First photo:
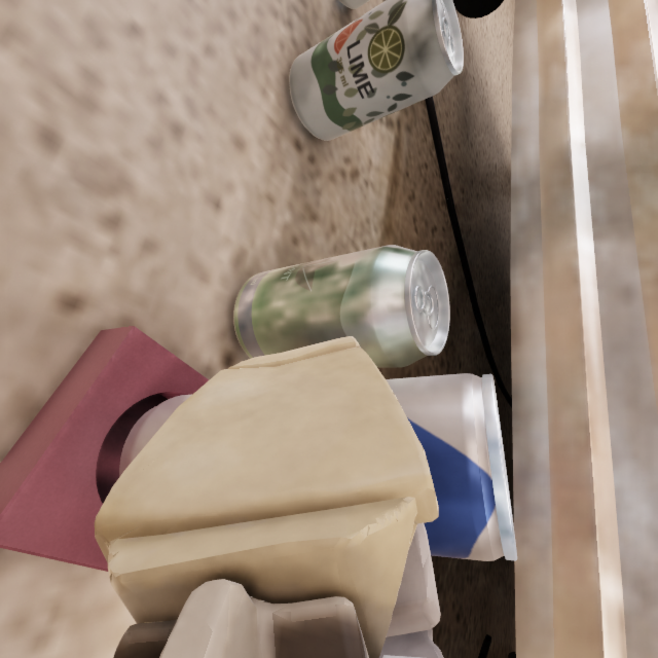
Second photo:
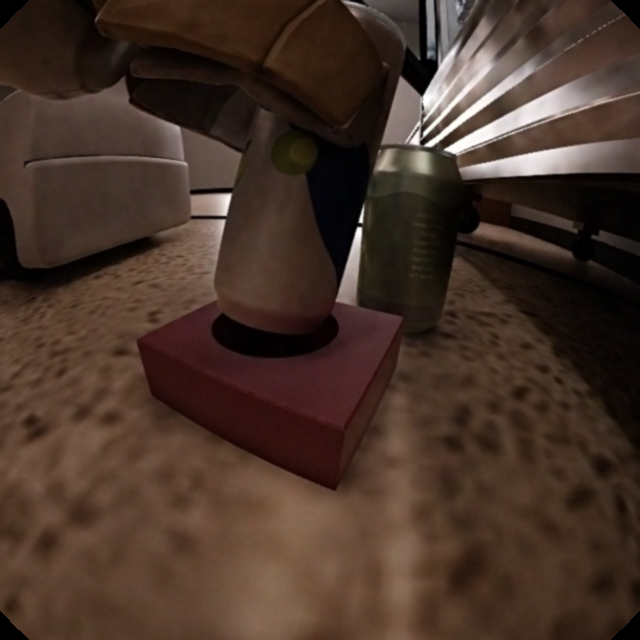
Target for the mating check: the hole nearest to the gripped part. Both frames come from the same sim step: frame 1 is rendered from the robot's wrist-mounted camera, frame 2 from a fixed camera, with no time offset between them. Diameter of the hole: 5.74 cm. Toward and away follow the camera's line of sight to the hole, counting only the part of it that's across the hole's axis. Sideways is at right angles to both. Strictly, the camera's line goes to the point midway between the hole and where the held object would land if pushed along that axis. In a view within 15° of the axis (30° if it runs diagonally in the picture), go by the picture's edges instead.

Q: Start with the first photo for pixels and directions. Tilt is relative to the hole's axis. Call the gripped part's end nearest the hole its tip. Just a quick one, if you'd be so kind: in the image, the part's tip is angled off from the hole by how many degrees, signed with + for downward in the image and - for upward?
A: +9°
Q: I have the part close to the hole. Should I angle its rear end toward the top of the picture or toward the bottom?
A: Bottom
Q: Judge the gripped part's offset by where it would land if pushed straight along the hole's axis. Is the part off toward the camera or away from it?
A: toward
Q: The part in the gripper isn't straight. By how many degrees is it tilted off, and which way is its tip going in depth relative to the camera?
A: 10°, tip toward the camera
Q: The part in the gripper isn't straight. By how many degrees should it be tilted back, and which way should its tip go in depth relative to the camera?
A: 10°, tip away from the camera
